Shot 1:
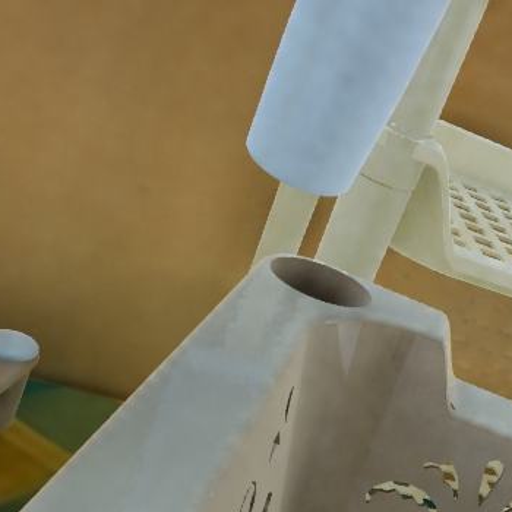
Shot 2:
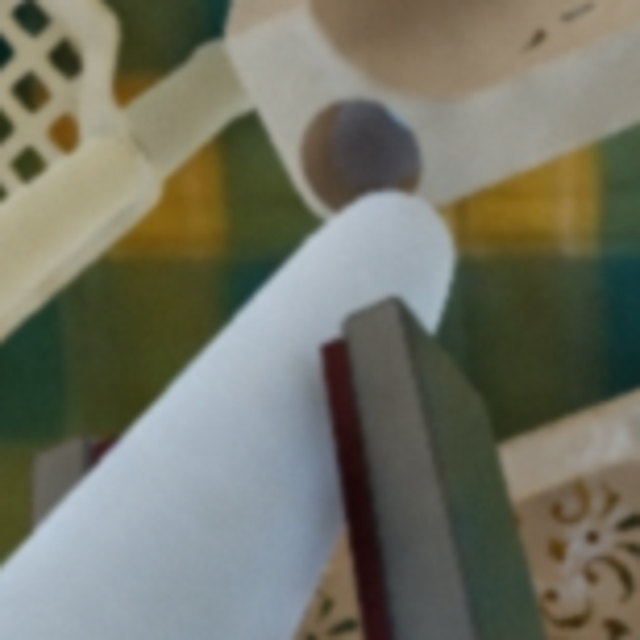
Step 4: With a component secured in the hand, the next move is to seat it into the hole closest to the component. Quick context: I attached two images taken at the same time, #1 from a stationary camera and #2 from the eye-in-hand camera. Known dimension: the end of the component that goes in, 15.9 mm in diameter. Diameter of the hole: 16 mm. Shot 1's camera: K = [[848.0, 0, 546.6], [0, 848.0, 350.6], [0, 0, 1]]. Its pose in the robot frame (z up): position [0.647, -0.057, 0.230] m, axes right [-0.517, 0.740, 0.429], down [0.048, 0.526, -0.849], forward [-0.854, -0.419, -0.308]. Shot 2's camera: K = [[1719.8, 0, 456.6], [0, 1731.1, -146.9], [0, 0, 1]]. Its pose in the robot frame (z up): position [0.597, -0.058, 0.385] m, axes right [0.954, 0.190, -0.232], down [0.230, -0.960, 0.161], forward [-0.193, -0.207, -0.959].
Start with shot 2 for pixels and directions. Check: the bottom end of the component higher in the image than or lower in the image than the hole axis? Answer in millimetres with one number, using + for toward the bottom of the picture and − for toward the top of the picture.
5.1

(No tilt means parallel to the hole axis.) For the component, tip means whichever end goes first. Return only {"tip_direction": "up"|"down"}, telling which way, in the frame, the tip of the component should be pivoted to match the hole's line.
{"tip_direction": "up"}

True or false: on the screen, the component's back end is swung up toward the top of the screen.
True

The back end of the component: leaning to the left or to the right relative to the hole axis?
right
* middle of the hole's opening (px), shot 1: (322, 282)
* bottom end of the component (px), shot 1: (298, 165)
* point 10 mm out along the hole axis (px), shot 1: (344, 224)
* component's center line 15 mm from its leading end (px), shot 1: (340, 72)
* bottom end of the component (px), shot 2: (391, 254)
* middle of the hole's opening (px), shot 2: (360, 159)
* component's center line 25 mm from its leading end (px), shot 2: (352, 313)
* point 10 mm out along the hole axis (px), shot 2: (337, 187)
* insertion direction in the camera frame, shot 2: [0.23, -0.16, 0.96]
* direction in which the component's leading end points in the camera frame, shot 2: [0.12, -0.01, 0.99]
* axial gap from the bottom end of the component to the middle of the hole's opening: 16.8 mm
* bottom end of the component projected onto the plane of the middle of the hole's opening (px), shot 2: (427, 203)
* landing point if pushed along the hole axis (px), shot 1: (259, 269)
